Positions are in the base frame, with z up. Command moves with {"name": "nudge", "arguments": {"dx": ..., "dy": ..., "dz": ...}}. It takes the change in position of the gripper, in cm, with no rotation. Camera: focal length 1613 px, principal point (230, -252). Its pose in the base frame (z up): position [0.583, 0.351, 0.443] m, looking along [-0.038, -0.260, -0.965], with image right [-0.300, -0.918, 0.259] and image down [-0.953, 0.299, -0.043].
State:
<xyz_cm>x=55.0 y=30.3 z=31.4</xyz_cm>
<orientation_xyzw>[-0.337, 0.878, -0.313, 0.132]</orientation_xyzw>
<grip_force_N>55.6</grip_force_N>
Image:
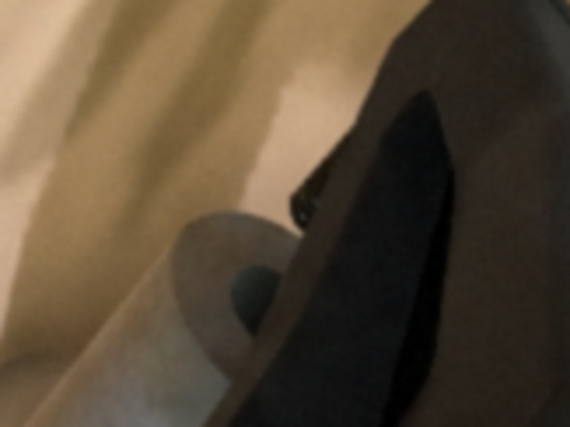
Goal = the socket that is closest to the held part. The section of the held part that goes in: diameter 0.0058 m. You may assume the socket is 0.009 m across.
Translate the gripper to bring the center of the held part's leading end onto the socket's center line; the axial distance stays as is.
{"name": "nudge", "arguments": {"dx": -0.2, "dy": 0.3, "dz": 0.6}}
